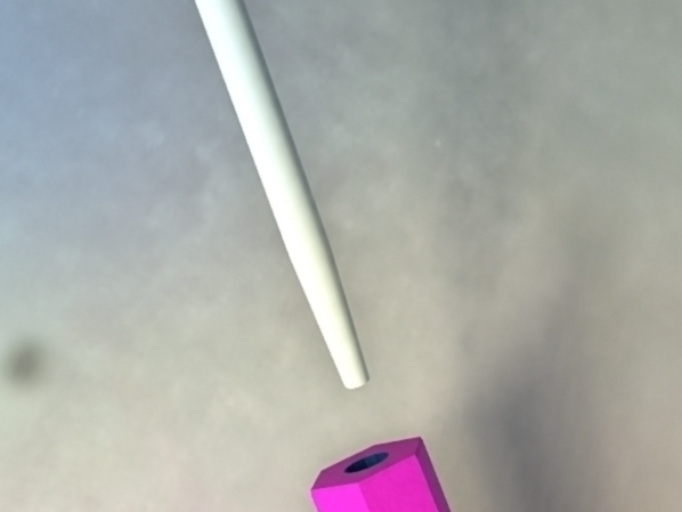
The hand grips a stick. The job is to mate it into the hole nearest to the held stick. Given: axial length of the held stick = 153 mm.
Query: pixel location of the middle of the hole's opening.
[366, 462]

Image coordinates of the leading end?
[358, 384]

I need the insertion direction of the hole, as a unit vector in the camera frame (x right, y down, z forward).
[0.35, 0.90, 0.26]

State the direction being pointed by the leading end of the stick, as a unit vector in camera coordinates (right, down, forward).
[0.27, 0.82, 0.50]

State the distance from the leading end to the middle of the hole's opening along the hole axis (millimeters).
9.1 mm

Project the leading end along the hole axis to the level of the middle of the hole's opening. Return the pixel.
[385, 450]

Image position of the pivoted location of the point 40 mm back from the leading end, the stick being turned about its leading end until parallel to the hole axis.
[229, 63]

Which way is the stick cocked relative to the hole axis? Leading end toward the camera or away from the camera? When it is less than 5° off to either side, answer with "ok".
away

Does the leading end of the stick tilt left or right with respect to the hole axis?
left

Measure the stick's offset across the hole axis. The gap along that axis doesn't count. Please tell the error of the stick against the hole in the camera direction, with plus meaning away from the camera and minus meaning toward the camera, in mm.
+2.2 mm

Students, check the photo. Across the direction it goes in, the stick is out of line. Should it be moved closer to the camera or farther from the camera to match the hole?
Closer

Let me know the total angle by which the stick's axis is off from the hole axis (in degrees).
15°
